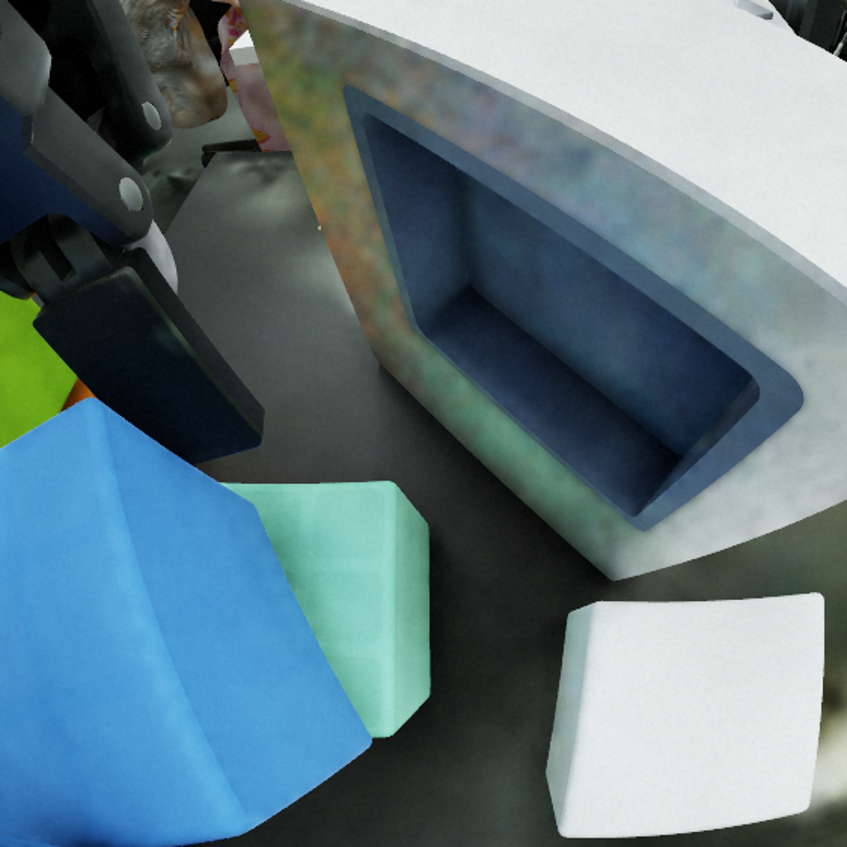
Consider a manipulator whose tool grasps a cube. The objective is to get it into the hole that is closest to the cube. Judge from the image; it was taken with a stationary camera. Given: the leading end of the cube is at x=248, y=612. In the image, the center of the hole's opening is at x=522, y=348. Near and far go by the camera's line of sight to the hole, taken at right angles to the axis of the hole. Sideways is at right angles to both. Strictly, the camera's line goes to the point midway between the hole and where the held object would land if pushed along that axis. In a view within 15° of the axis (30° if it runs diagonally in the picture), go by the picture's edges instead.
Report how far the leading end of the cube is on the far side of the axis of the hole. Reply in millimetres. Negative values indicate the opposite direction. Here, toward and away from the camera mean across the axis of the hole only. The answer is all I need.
6.6

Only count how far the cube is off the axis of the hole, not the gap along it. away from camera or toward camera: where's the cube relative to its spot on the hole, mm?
away from camera, 6.6 mm

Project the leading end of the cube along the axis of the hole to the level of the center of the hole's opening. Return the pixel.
x=526, y=374

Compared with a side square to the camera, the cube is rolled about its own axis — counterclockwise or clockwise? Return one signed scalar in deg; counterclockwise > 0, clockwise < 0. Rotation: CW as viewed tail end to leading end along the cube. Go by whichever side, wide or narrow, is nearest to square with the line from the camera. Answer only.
12

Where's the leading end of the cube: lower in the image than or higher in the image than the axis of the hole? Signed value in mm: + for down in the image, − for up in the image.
3.5

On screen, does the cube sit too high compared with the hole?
No

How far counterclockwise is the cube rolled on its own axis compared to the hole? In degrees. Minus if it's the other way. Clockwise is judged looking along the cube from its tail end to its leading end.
1

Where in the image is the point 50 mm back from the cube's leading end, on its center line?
x=41, y=685

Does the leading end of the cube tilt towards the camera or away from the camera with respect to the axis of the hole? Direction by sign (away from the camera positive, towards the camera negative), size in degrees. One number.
-4

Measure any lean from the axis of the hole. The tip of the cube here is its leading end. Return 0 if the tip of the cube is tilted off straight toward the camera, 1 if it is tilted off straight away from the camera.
0

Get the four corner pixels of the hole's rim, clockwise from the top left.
x=359, y=107, x=780, y=397, x=631, y=518, x=414, y=325

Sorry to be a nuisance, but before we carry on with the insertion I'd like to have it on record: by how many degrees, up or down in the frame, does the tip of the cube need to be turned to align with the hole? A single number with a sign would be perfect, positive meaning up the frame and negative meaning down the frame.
+12°

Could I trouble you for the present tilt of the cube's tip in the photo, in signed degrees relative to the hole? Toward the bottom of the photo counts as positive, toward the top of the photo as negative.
+12°

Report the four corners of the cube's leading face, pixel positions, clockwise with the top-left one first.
x=94, y=389, x=254, y=495, x=377, y=740, x=255, y=845

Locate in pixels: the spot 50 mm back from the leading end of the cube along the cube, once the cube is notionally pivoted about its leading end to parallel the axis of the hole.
x=62, y=738
